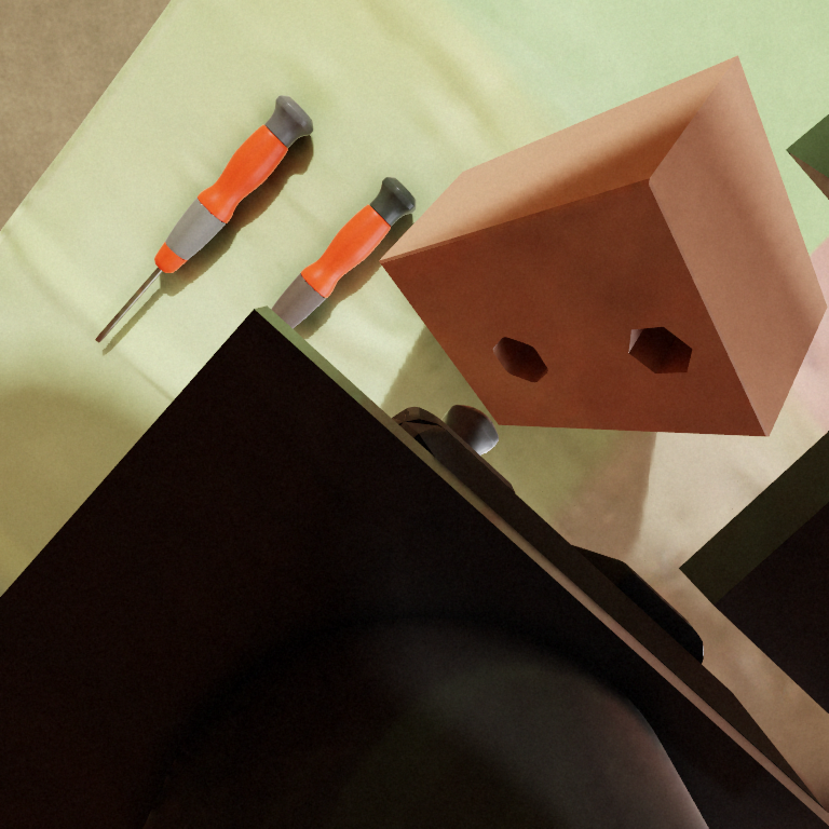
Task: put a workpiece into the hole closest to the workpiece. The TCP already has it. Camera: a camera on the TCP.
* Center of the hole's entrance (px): [519, 360]
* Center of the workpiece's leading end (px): [476, 419]
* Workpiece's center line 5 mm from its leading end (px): [467, 432]
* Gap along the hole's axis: 28.1 mm
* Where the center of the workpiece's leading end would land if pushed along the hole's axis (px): [525, 351]
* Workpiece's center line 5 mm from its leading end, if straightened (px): [467, 432]
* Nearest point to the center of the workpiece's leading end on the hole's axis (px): [472, 426]

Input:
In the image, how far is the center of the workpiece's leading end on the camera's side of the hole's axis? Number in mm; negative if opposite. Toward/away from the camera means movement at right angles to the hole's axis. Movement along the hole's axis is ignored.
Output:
+5.5

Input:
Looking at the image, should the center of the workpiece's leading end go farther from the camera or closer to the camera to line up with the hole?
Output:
Farther
